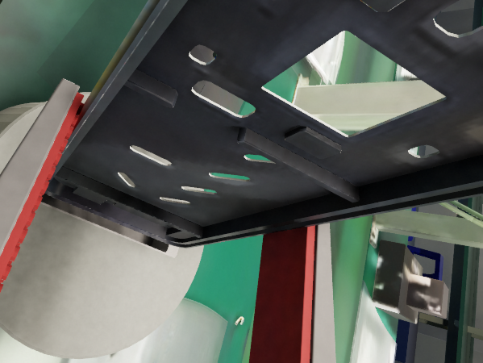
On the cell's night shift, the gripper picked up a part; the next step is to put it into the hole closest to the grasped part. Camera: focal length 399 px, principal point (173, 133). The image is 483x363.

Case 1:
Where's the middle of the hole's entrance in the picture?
(106, 217)
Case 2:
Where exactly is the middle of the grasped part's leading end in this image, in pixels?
(114, 213)
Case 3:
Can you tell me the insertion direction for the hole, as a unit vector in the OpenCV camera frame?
[-0.56, 0.16, 0.81]
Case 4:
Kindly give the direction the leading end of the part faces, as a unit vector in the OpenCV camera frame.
[-0.43, 0.32, 0.84]
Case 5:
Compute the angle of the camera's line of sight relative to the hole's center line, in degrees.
24.6
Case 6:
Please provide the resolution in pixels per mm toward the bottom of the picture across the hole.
2.2
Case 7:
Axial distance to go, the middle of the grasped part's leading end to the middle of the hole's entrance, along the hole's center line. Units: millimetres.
7.3 mm
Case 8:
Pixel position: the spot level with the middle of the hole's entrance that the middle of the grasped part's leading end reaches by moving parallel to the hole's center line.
(107, 213)
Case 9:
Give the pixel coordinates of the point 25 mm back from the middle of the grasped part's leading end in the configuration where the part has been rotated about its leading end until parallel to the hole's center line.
(141, 213)
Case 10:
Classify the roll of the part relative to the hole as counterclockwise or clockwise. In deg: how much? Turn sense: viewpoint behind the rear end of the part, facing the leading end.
1.4° clockwise
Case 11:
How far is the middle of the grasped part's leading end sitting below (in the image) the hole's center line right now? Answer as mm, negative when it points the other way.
-1.7
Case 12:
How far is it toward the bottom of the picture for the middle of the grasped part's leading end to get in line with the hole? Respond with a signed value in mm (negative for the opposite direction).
+1.7
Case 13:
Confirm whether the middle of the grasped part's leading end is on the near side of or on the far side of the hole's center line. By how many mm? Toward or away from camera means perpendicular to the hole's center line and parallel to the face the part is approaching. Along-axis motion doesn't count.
0.4 mm to the far side
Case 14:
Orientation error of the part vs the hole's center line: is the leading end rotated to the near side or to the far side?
far side
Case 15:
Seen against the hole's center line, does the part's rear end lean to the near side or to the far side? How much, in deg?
8.4° to the near side
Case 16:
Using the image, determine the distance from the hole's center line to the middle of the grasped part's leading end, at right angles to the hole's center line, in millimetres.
1.8
